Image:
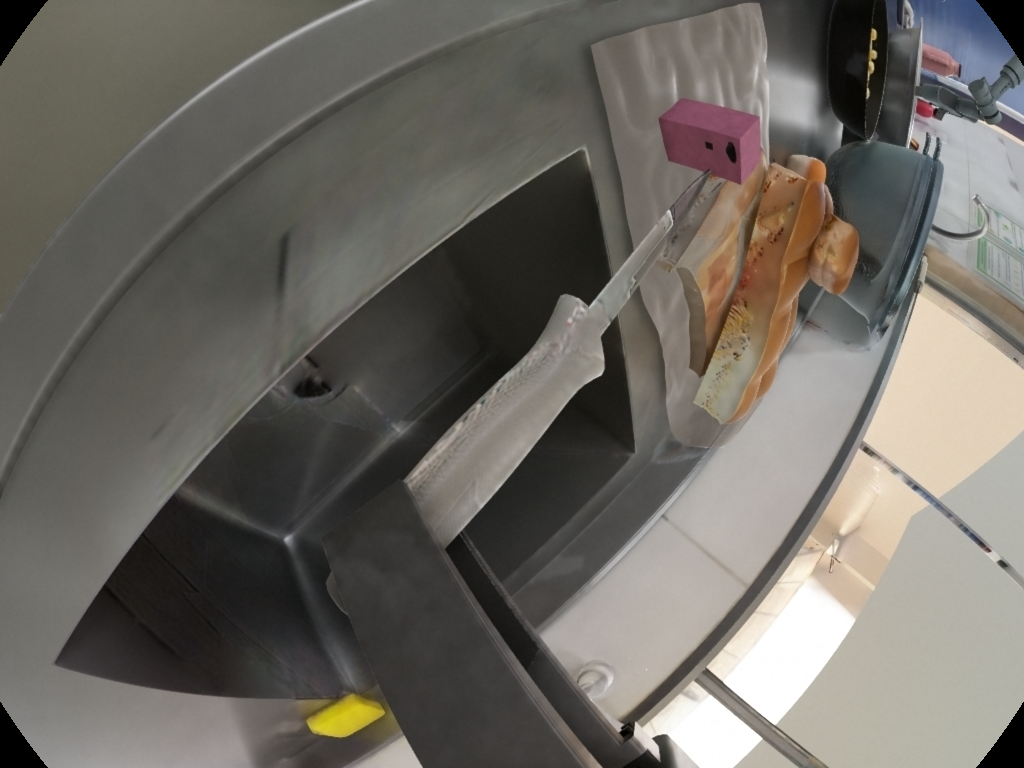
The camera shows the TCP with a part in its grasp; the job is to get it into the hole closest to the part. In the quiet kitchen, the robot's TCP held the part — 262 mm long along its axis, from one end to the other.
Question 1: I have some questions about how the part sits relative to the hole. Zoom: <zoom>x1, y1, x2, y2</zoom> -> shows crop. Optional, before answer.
<zoom>670, 130, 770, 230</zoom>
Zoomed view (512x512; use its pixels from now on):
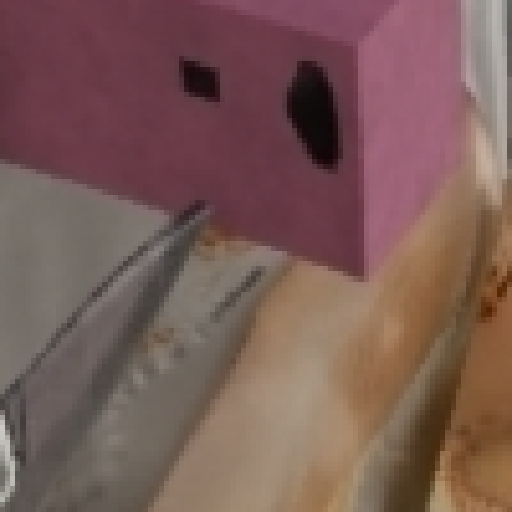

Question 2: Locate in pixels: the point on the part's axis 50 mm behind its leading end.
(38, 411)

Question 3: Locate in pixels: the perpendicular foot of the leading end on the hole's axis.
(200, 240)

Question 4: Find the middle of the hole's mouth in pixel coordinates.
(311, 115)

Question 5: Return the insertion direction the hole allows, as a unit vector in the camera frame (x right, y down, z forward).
[0.67, -0.74, 0.06]

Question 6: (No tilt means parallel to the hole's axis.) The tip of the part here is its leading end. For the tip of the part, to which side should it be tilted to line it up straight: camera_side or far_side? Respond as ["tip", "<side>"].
["tip", "camera_side"]

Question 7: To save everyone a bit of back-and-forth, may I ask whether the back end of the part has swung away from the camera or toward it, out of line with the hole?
Toward

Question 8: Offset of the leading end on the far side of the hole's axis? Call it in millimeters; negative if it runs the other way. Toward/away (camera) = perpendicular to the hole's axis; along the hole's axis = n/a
-4.4

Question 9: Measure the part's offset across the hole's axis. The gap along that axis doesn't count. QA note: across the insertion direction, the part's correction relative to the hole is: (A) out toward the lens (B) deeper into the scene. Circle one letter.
B

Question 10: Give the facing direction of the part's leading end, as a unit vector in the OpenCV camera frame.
[0.62, -0.71, 0.32]

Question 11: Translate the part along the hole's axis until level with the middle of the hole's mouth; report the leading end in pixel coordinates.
(316, 85)
